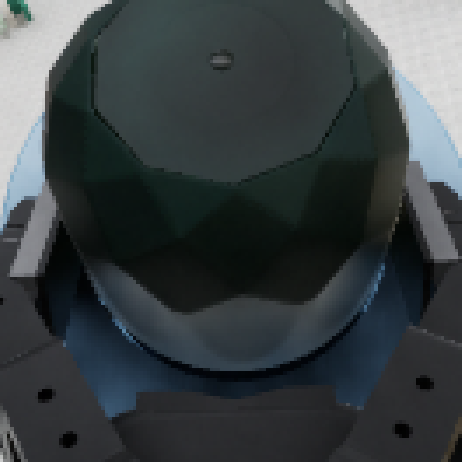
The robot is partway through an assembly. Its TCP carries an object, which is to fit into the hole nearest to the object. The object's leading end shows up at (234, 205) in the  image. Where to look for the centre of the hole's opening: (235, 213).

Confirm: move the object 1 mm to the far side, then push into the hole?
Not yet. That move goes the wrong way. Swing the object's back end 5.9 deg to the near side, pivoting on its leading end. Move the object 1 mm to the near side. Then push it straight in.
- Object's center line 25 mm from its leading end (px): (229, 162)
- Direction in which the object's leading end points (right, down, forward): [0.05, 0.55, 0.83]

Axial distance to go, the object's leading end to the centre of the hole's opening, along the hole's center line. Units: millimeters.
Unclear from this far: about 0 to 14 mm. A closer look would help.
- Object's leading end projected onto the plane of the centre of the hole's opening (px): (234, 210)
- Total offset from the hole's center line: 1 mm
